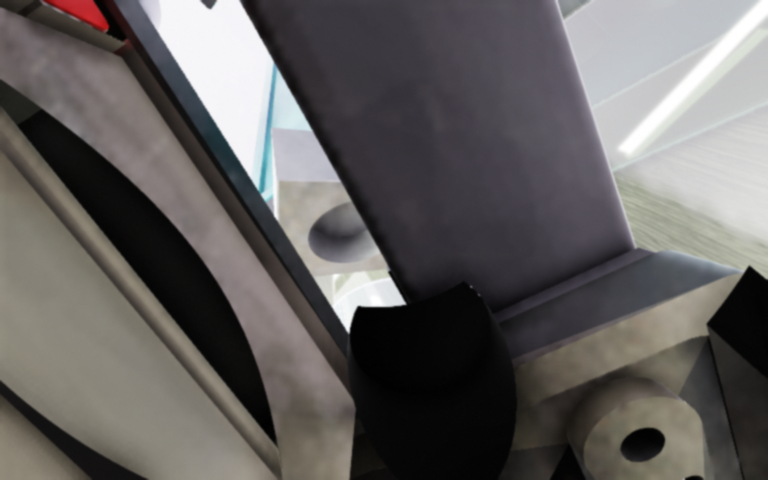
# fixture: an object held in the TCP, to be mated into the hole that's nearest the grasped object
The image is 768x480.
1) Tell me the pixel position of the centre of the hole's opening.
(356, 234)

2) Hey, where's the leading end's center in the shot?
(377, 304)

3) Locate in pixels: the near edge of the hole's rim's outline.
(347, 202)

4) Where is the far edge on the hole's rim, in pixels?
(364, 259)

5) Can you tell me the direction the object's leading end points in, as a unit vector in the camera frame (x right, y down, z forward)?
[-0.28, -0.75, 0.60]

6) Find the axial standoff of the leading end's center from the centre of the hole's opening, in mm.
30.0 mm

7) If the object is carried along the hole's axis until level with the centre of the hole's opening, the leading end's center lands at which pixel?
(359, 246)

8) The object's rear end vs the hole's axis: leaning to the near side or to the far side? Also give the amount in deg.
Near side, 1 degree

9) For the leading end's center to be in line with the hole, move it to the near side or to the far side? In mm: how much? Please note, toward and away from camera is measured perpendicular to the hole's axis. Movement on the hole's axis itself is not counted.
Near side, 8.7 mm

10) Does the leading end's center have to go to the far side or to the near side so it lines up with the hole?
Near side
